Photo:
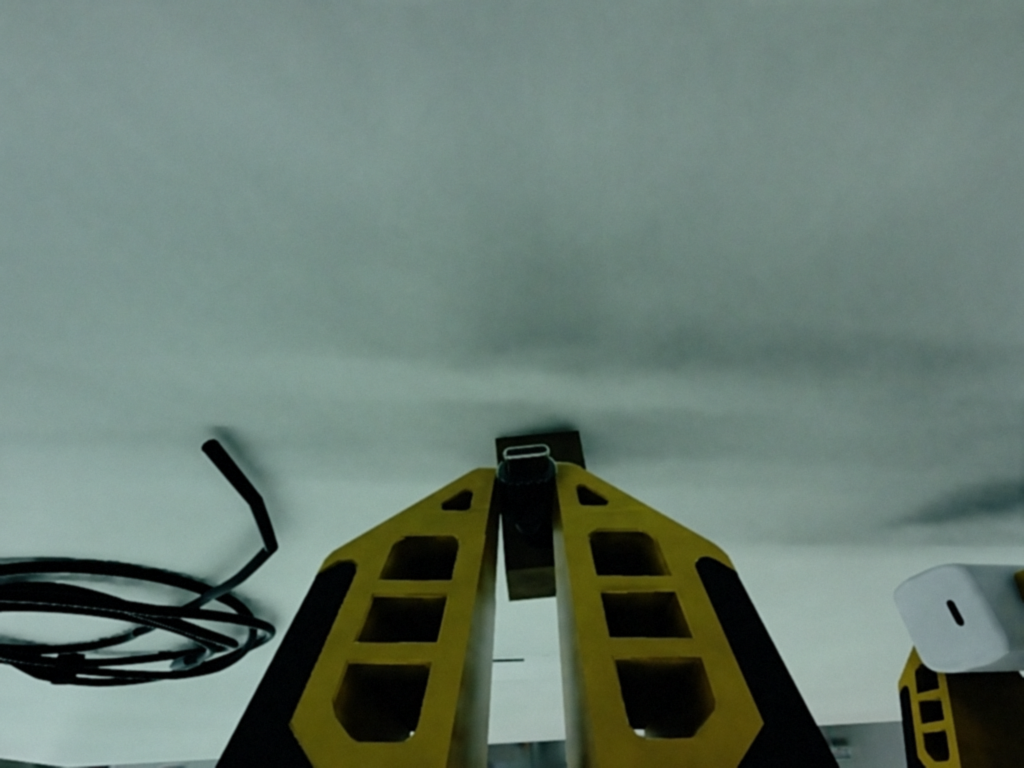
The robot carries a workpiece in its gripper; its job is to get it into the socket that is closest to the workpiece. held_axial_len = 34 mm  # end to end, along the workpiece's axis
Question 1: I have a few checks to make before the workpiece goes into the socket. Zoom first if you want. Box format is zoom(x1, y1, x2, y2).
zoom(450, 430, 630, 610)
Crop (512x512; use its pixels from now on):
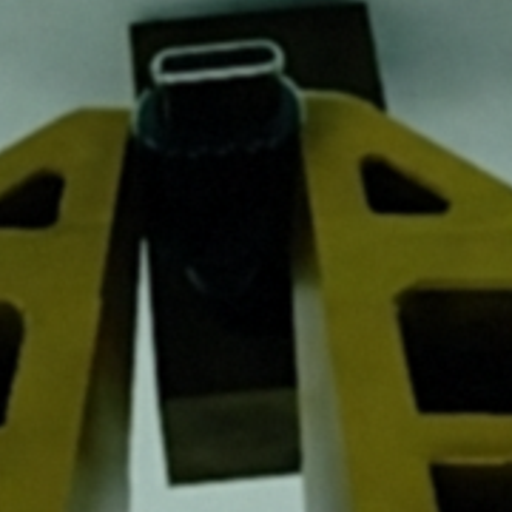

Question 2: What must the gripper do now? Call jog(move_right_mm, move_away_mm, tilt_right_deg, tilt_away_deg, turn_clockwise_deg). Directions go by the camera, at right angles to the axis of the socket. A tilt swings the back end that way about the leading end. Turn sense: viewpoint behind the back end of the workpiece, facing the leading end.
jog(5.5, 3.8, 0, 2, 0)
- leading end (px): (222, 271)
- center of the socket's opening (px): (286, 291)
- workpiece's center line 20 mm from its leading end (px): (219, 160)
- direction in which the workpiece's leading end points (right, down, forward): [0.03, 0.60, 0.80]
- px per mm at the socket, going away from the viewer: 10.7
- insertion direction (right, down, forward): [0.04, 0.62, 0.78]
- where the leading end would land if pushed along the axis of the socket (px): (224, 330)
